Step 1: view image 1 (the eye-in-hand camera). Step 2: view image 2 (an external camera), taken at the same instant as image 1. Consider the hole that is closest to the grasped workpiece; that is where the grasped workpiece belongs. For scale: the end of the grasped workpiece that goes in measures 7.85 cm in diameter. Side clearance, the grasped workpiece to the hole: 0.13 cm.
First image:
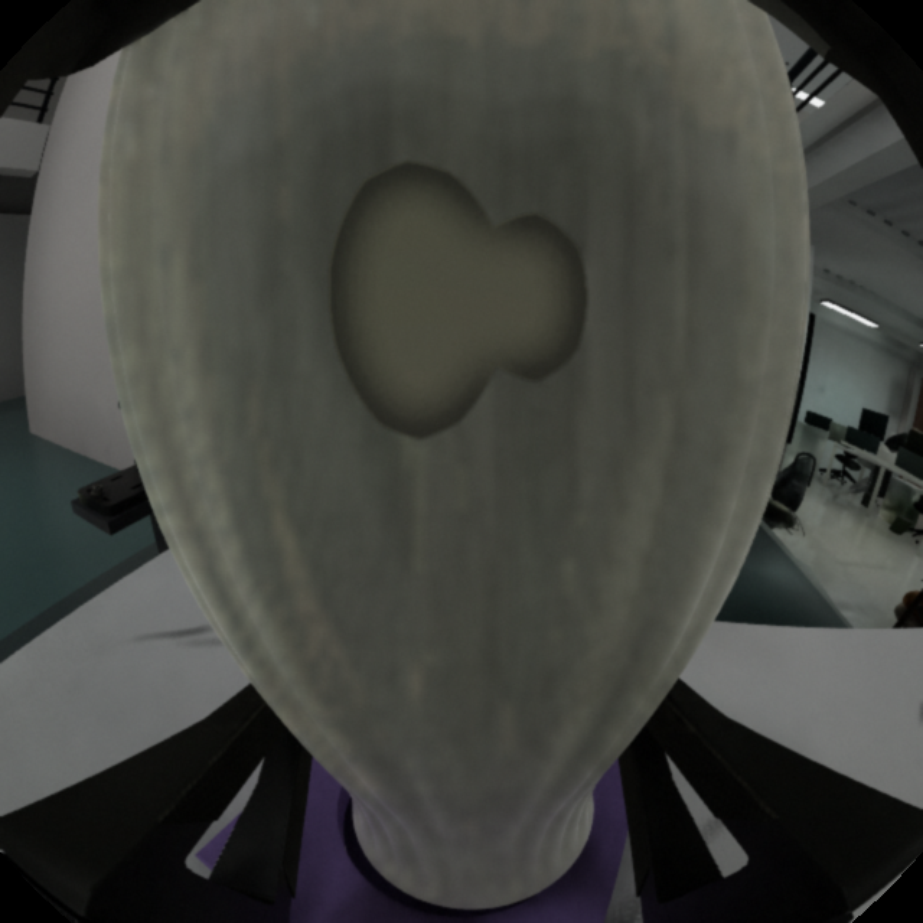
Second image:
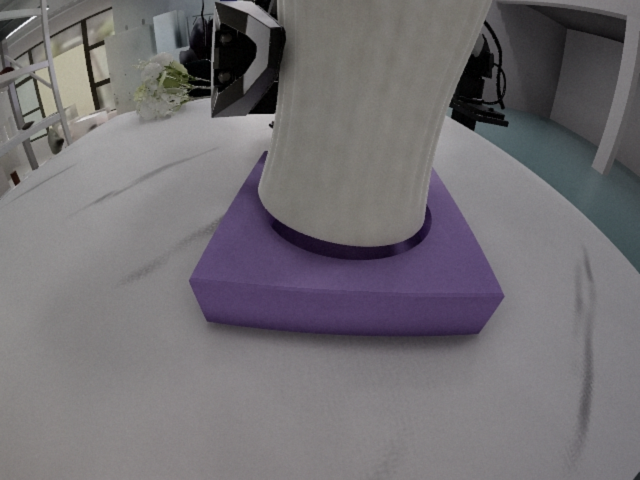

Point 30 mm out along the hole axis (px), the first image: [469, 770]
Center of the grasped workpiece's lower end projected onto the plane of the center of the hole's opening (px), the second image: [342, 204]
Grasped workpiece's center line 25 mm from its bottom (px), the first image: [471, 770]
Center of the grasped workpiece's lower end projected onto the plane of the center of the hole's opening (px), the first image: [471, 808]
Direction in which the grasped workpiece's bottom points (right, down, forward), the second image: [-0.14, 0.80, 0.59]
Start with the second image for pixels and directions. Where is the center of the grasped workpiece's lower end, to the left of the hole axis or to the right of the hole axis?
Left
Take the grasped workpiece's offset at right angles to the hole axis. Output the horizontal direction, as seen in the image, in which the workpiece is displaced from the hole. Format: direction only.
left
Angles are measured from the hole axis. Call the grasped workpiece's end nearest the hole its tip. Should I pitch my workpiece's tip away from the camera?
Yes.
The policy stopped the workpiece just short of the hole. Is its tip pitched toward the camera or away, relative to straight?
Its tip is pitched toward the camera.
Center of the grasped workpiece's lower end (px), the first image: [472, 802]
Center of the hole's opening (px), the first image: [459, 808]
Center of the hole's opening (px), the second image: [349, 202]
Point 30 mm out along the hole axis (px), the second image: [354, 144]
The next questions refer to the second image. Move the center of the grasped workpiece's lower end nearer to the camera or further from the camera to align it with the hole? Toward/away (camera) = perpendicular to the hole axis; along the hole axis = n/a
Further
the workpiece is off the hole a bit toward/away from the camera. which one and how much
toward, 2.1 mm
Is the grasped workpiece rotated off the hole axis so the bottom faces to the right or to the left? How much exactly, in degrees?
6 degrees left
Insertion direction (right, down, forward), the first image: [-0.09, 0.94, 0.33]
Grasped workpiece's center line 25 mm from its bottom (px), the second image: [353, 145]
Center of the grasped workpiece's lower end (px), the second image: [343, 195]
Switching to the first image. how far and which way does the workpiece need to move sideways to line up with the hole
3.7 mm left
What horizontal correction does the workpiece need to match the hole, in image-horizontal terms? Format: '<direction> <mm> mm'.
left 3.7 mm
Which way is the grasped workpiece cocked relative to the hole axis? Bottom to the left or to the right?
Right
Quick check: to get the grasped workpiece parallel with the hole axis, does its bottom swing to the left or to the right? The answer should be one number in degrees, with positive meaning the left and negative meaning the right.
7
